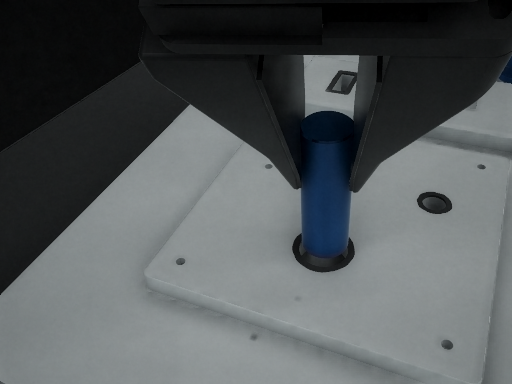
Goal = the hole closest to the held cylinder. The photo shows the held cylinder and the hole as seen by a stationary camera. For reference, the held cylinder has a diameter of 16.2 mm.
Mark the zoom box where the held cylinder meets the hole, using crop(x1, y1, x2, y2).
crop(210, 120, 430, 340)
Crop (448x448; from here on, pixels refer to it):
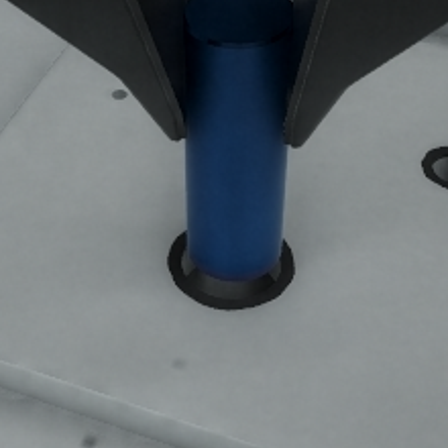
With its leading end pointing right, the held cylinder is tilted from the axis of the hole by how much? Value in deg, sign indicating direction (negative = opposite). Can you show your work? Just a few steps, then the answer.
Leading end at (233, 247)
30 mm back along its center line: (236, 117)
If it were straight, that would be at (239, 111)
The difference has a component of 2.6 px left
At about 6.56 px/mm, that's 2.6 / 6.56 = 0.4 mm
Its back end leans asin(0.4 / 30) = 1° that way, so its leading end points right
So: 1
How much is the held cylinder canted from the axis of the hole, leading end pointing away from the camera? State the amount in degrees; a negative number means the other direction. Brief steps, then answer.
Leading end at (233, 247)
30 mm back along its center line: (236, 117)
If it were straight, that would be at (239, 111)
The difference has a component of 5.5 px closer to the camera
At about 4.05 px/mm, that's 5.5 / 4.05 = 1.4 mm
Its back end leans asin(1.4 / 30) = 3° that way, so its leading end points farther from the camera
So: 3
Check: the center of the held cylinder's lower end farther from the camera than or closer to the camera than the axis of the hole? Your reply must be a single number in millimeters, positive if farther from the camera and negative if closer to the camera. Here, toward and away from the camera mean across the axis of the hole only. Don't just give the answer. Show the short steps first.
Leading end at (233, 247), hole at (231, 261)
Gap along the axis ≈ 2.6 mm
Pushed straight in, it lands at (233, 258)
Its miss has a component of 3.7 px farther from the camera
Scale that way ≈ 4.18 px/mm
Offset = 3.7 / 4.18 = 0.9 mm
So: 0.9
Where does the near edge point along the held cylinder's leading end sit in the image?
(232, 284)
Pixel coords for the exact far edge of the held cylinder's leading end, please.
(235, 213)
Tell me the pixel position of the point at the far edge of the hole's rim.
(232, 227)
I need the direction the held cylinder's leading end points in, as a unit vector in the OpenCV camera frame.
[0.08, 0.73, 0.68]
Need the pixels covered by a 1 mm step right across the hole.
5.8
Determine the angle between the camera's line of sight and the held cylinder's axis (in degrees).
42
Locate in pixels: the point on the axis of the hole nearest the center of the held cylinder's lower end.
(231, 251)
